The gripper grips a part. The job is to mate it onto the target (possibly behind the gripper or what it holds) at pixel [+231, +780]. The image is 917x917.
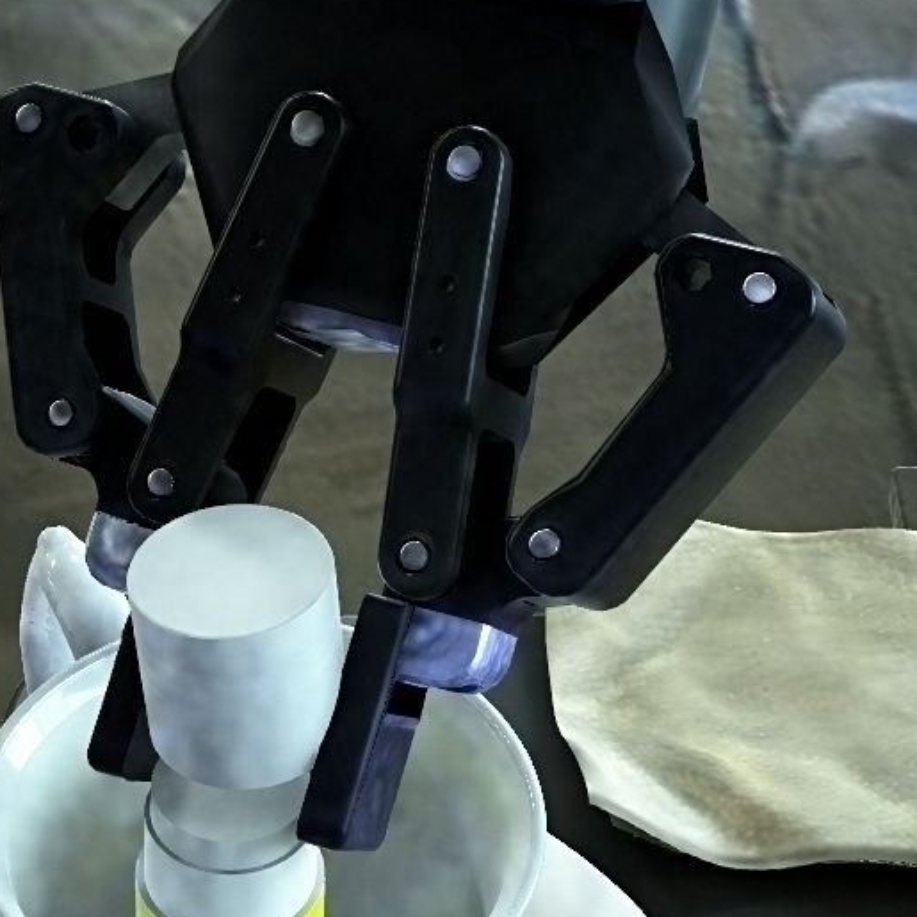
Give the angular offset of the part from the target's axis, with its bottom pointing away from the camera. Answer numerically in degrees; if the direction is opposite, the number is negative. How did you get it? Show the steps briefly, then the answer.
If it were straight, the part would be seen about 45° from end-on
It's seen about 47° from end-on
Its back end leans 47 - 45 = 2° farther from the camera, so its bottom points closer to the camera
Answer: -2
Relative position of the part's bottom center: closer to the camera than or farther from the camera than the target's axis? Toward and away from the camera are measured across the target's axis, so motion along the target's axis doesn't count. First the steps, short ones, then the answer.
Bottom at (249, 718), target at (231, 780)
Gap along the axis ≈ 12.0 mm
Pushed straight on, it lands at (249, 774)
Its miss has a component of 6.5 px farther from the camera
Scale that way ≈ 4.73 px/mm
Offset = 6.5 / 4.73 = 1.4 mm
Answer: Farther
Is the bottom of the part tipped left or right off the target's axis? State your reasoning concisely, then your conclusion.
Bottom at (249, 718)
20 mm back along its center line: (236, 619)
If it were straight, that would be at (251, 621)
The difference has a component of 14.7 px left
At about 6.85 px/mm, that's 14.7 / 6.85 = 2.1 mm
Its back end leans asin(2.1 / 20) = 6° that way, so its bottom points right
Answer: Right
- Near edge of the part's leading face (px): (249, 790)
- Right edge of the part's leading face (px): (350, 711)
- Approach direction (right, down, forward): [-0.04, 0.78, 0.63]
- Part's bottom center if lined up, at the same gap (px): (231, 724)
